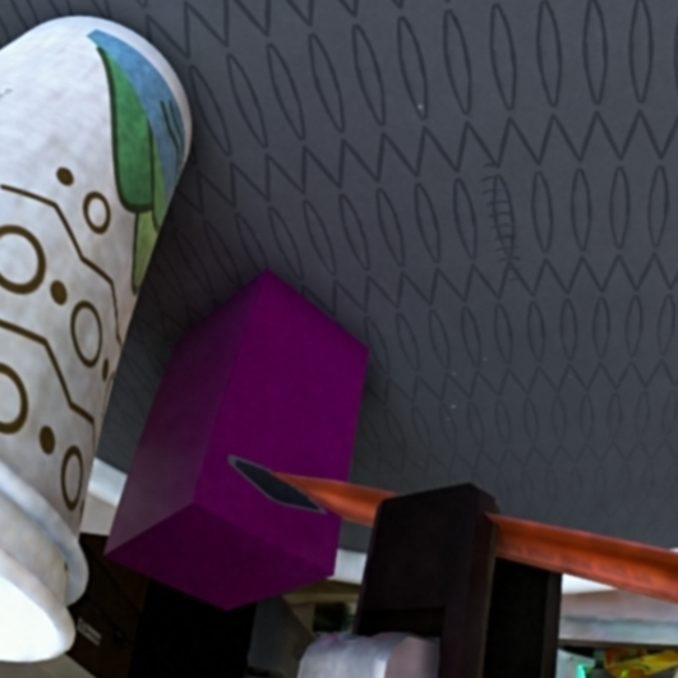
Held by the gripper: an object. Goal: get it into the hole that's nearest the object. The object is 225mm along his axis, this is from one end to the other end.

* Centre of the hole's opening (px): [278, 489]
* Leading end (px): [309, 496]
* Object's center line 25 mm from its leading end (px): [383, 514]
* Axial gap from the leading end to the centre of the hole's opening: 15.9 mm
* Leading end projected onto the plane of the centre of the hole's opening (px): [268, 515]
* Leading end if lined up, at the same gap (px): [320, 469]
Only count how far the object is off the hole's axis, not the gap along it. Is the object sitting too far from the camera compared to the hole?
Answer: No
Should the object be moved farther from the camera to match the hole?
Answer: Yes
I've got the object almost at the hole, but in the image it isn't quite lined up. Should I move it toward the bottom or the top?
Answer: top
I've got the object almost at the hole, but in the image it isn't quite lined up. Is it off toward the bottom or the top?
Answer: bottom
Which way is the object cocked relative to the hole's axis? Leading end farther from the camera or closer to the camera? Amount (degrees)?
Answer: 14° farther
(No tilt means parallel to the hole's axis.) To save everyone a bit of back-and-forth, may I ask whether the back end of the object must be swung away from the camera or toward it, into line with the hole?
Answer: Away
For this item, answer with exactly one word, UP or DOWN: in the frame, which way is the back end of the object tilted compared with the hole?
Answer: DOWN
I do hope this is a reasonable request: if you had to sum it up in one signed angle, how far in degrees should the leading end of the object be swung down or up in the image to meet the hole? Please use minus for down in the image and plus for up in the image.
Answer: -22°
